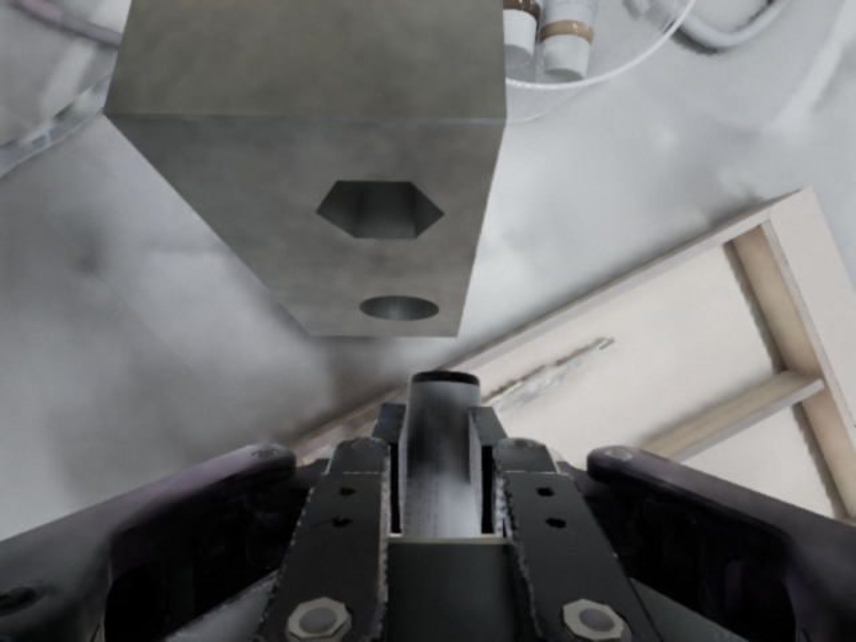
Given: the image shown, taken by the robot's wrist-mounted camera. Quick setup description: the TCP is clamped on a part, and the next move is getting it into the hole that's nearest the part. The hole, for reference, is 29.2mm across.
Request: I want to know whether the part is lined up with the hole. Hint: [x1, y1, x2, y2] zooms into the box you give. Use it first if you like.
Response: [270, 240, 640, 610]
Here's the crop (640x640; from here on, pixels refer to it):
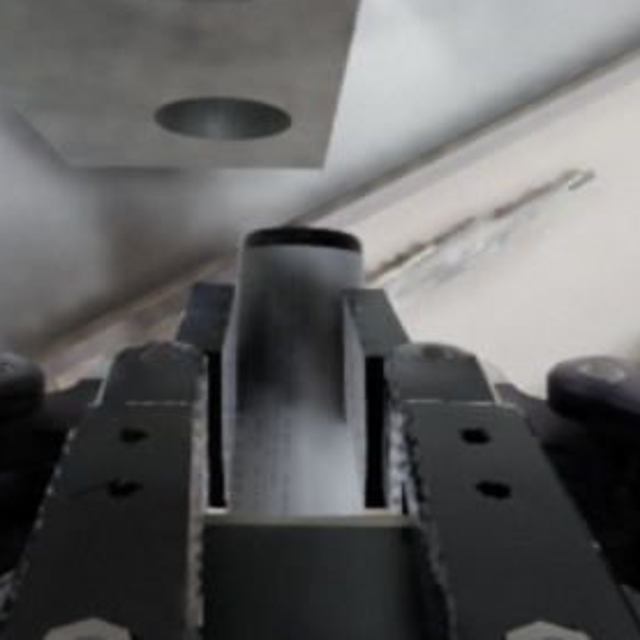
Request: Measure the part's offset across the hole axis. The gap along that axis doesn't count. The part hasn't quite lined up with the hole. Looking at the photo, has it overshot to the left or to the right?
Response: It has overshot to the right.
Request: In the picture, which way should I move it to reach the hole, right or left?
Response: left
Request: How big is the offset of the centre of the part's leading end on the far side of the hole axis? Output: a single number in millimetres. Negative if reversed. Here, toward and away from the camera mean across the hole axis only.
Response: -9
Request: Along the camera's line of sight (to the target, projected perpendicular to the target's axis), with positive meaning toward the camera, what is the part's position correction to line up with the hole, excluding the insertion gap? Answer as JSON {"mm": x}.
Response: {"mm": -9}
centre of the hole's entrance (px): (223, 120)
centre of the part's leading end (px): (301, 236)
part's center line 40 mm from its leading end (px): (295, 459)
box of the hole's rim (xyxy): [153, 97, 292, 140]
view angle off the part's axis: 80°
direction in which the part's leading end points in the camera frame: [0.04, -0.96, 0.28]
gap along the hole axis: 26 mm
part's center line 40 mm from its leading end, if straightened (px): (299, 459)
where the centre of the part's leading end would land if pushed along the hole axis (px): (302, 108)
